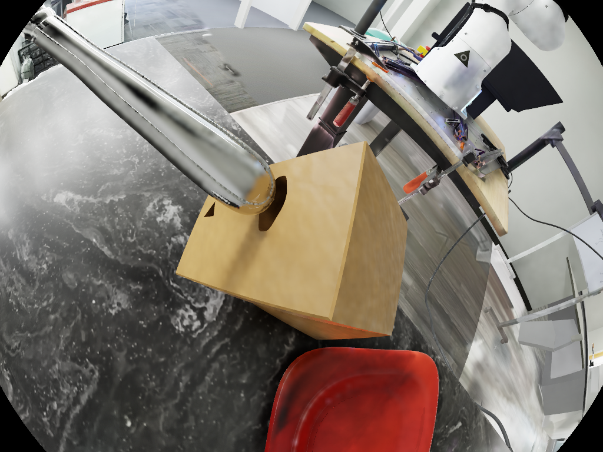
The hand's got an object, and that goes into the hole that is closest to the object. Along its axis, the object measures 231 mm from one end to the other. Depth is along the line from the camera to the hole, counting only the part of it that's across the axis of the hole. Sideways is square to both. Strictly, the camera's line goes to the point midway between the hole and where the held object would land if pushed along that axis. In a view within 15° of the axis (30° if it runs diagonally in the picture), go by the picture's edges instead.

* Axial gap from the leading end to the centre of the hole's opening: 0.8 mm
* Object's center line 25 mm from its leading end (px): (213, 156)
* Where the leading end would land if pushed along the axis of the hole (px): (272, 201)
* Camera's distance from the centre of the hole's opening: 8.2 cm

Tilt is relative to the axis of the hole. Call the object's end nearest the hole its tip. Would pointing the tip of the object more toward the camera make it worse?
Yes

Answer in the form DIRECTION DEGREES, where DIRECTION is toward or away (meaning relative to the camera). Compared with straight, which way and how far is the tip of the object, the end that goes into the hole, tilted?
toward 9
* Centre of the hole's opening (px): (272, 202)

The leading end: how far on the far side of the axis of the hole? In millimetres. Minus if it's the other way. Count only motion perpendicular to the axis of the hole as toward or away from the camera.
0.1
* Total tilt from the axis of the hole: 9°
